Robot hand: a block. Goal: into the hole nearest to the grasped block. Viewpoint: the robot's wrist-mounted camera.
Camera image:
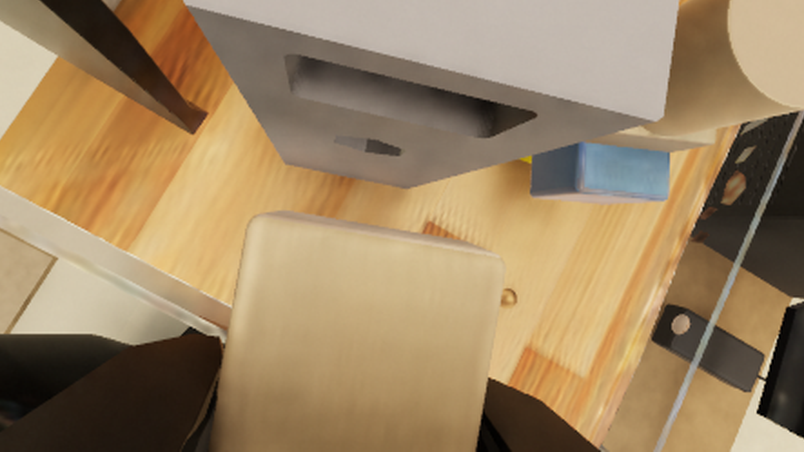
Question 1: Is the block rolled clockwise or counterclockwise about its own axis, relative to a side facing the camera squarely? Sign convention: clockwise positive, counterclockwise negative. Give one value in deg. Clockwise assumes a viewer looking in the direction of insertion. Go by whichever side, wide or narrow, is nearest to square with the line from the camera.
3

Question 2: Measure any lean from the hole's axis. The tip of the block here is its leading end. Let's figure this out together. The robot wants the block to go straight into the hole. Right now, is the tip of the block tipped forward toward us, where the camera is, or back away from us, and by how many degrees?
Forward toward us, 4 degrees.

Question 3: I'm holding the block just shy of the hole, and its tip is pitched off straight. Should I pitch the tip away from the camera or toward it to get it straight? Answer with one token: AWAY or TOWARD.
AWAY

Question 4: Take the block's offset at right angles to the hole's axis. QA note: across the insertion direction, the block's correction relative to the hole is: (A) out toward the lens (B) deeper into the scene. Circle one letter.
B

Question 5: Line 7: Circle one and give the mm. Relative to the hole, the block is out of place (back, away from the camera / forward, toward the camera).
Forward, toward the camera, 2.0 mm

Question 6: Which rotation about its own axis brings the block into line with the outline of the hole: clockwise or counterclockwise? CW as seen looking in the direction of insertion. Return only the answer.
Clockwise

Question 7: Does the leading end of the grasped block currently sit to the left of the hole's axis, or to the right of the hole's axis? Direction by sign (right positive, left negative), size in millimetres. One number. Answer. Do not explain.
-0.2

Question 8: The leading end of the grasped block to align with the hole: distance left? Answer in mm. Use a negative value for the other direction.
-0.2

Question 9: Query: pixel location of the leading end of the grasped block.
[378, 228]

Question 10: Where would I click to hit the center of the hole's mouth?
[403, 103]

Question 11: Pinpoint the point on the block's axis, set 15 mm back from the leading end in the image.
[357, 347]

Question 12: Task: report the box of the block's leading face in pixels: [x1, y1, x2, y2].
[245, 206, 513, 256]

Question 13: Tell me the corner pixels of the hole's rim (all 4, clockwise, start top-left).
[282, 50], [544, 114], [485, 139], [291, 95]

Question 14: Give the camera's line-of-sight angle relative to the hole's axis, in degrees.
73°

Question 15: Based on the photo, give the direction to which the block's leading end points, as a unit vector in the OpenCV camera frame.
[0.17, -0.98, 0.02]

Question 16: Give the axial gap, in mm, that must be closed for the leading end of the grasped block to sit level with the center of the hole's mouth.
16.8 mm

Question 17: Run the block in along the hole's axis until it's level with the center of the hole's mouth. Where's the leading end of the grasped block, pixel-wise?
[402, 99]

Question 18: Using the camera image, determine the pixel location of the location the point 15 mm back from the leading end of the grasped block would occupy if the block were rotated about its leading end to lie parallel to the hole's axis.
[355, 350]
